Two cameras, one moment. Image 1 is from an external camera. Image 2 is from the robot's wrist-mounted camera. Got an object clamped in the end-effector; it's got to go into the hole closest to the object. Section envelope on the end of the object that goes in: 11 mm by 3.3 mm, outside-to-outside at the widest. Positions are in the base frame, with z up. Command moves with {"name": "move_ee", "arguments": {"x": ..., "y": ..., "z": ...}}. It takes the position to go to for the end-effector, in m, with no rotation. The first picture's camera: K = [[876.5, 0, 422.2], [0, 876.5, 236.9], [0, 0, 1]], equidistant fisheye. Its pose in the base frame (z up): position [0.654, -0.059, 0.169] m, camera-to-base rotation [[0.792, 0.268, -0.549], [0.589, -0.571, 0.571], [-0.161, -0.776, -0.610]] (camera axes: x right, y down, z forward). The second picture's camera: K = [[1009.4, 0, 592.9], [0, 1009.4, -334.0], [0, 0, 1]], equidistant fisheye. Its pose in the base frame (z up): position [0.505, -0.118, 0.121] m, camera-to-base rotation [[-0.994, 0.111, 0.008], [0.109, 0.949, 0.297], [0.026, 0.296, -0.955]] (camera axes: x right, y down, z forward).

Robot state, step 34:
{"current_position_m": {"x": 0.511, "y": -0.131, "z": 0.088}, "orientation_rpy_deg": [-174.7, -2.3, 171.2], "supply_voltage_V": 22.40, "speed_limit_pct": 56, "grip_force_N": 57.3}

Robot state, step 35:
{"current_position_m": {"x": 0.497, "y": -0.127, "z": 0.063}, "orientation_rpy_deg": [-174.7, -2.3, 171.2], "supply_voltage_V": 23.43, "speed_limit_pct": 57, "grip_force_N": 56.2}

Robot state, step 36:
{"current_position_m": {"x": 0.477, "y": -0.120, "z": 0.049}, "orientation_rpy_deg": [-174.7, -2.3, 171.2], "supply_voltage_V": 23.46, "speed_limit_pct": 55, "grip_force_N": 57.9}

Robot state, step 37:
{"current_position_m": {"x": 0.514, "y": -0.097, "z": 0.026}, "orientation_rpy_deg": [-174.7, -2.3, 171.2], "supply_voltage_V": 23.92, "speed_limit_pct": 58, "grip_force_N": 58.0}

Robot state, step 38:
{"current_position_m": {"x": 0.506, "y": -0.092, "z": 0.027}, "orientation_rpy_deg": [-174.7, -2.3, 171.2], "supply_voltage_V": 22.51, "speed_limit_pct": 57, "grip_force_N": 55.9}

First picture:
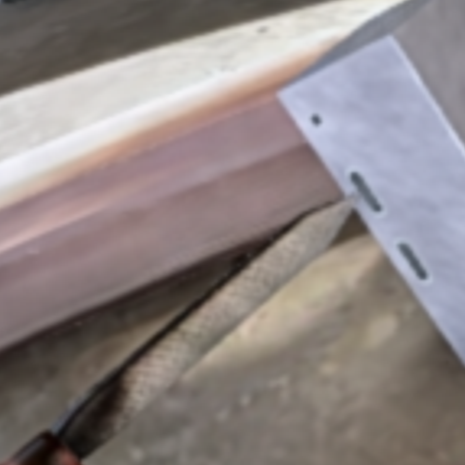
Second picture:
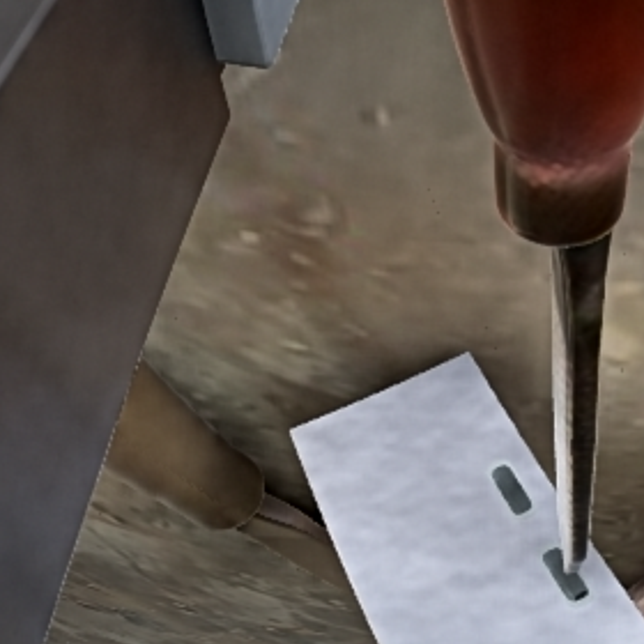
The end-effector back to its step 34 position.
{"name": "move_ee", "arguments": {"x": 0.511, "y": -0.131, "z": 0.088}}
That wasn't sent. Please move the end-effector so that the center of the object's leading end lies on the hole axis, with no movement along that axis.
{"name": "move_ee", "arguments": {"x": 0.508, "y": -0.092, "z": 0.027}}
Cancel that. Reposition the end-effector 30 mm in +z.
{"name": "move_ee", "arguments": {"x": 0.506, "y": -0.092, "z": 0.057}}
